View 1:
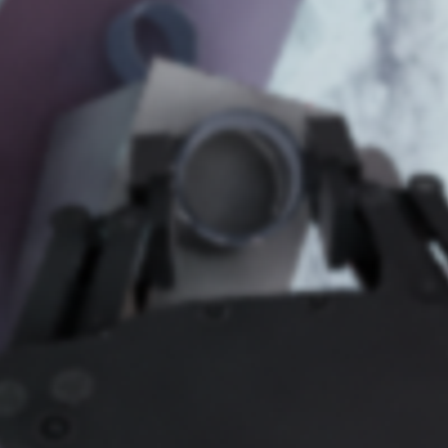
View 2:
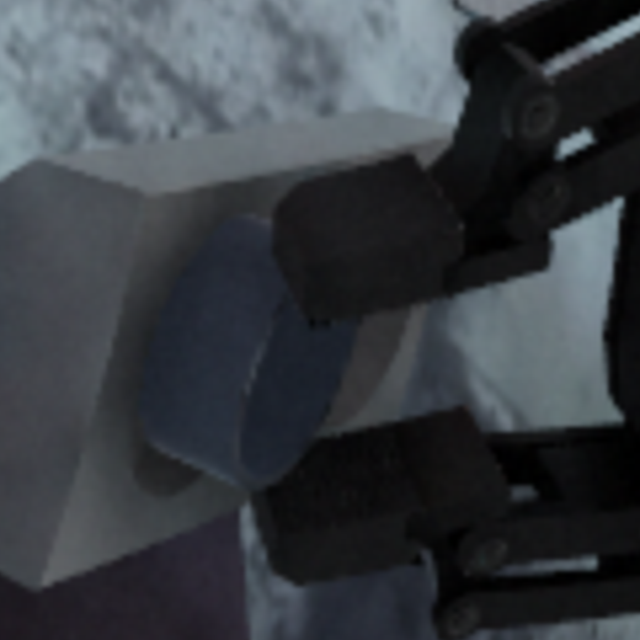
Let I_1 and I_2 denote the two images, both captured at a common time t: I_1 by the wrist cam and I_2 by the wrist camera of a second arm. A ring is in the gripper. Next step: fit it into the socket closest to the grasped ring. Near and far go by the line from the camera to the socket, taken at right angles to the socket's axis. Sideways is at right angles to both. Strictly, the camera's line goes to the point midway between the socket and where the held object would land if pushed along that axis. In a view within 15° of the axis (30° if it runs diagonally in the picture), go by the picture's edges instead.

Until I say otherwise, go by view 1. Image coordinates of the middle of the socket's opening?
(212, 186)

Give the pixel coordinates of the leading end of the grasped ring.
(237, 182)

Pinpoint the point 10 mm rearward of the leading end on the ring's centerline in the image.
(239, 176)

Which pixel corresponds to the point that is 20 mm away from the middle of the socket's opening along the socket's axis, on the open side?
(213, 175)

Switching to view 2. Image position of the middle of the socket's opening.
(208, 372)

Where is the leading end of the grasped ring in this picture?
(210, 334)

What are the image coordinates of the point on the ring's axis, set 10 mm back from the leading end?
(273, 358)

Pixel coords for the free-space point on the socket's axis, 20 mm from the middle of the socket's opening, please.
(333, 423)

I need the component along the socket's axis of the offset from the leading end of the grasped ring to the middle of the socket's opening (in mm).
0.3 mm

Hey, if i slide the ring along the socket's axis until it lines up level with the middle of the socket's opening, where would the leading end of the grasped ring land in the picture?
(208, 333)

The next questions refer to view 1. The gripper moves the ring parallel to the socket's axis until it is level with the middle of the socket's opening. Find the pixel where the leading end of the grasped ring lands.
(237, 182)

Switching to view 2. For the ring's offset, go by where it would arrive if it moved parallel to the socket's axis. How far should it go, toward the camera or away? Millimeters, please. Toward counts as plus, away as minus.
-4.2 mm

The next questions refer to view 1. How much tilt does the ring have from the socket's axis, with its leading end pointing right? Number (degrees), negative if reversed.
1
